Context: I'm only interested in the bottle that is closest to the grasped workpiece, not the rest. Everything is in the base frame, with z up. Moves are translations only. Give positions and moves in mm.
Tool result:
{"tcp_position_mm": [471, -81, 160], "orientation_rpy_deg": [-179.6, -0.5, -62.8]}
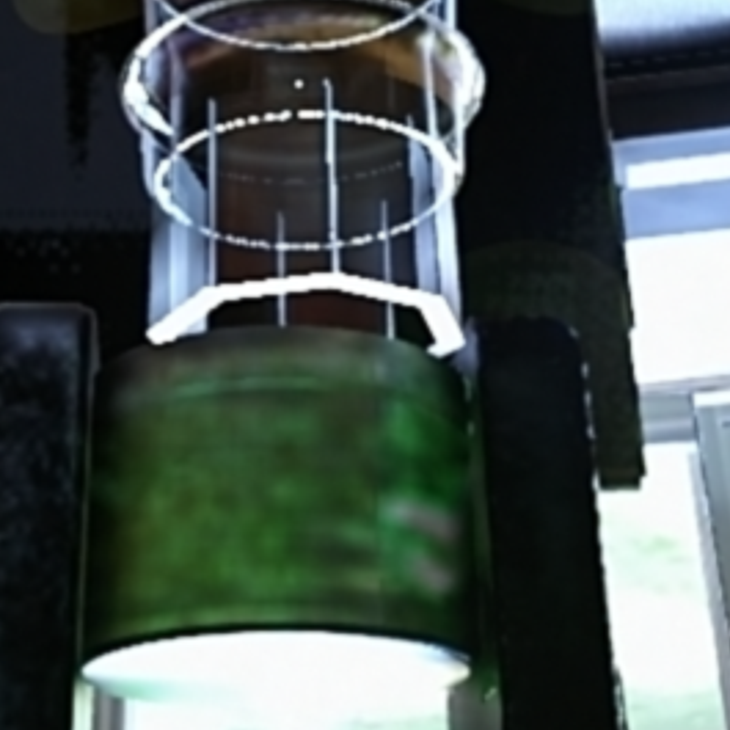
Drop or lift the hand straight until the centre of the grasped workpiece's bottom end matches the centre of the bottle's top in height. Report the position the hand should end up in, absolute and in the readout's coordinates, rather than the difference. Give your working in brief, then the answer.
Now at [471, -81, 160]
Move by [0, 0, -2]
x: 471 + 0 = 471
y: -81 + 0 = -81
z: 160 - 2 = 158
Answer: [471, -81, 158]
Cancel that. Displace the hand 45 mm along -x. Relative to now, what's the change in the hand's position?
[-45, 0, 0]
